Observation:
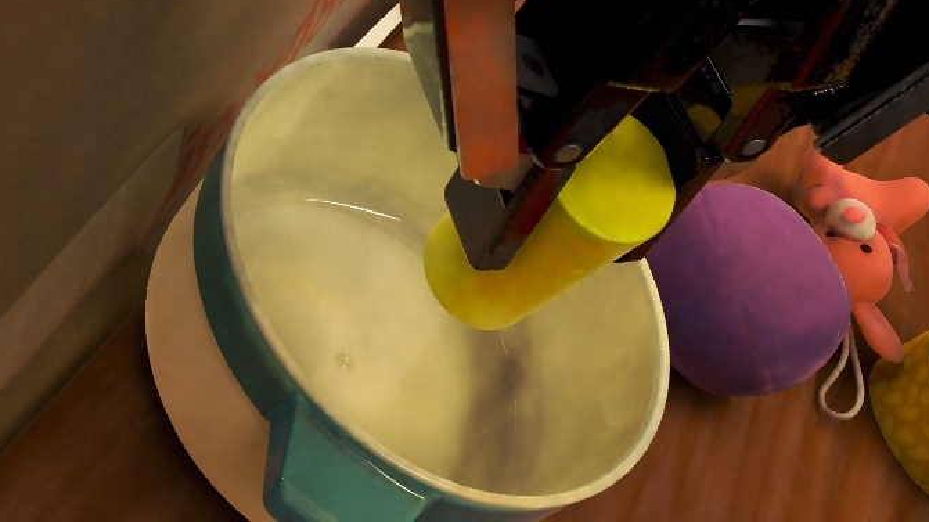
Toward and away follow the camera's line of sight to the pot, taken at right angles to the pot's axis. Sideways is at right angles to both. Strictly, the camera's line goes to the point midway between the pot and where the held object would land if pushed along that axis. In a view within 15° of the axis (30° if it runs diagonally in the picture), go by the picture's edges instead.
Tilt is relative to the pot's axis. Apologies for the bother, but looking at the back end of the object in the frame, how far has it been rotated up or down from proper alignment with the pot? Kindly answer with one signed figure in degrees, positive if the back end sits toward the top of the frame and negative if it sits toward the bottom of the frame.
-3°
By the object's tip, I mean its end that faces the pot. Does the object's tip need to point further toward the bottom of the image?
Yes
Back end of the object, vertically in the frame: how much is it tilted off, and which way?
3°, down
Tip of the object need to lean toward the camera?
Yes
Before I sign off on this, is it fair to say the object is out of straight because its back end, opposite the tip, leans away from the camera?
No
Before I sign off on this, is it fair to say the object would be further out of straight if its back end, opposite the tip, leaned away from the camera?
No
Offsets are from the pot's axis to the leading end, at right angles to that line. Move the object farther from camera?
Yes
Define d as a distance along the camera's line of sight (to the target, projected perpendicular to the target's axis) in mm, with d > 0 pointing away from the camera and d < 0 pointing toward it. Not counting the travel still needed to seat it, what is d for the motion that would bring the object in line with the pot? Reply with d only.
3.7
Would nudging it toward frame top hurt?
No
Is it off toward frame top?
No
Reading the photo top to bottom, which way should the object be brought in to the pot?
Toward the top
